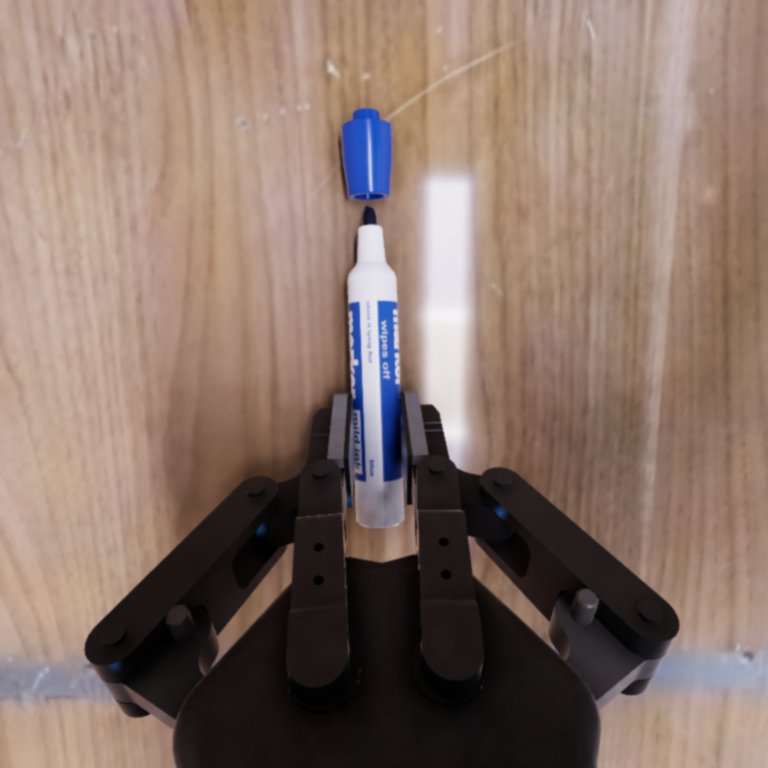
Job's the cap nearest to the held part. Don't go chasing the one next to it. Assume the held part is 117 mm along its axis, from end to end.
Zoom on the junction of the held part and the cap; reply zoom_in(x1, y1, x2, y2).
zoom_in(310, 180, 420, 290)
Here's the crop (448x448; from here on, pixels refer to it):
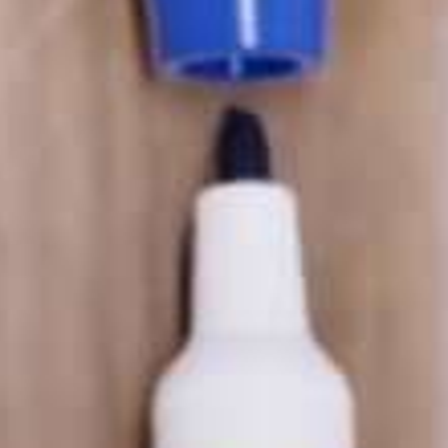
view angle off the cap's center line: 79.5°
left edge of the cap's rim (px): (180, 69)
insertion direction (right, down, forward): [-0.03, -0.99, -0.17]
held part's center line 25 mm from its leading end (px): (245, 378)
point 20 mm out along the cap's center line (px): (248, 299)
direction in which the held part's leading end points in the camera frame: [-0.03, -1.00, -0.05]
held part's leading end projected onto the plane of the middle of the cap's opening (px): (234, 72)
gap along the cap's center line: 2.3 mm
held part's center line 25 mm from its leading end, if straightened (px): (245, 382)
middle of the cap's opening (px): (240, 68)
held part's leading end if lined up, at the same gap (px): (241, 94)
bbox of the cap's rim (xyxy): [181, 56, 300, 79]
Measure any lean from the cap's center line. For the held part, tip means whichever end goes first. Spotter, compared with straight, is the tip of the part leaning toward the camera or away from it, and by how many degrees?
Away from the camera, 7.0°
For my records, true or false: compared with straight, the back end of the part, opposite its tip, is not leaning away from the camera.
True
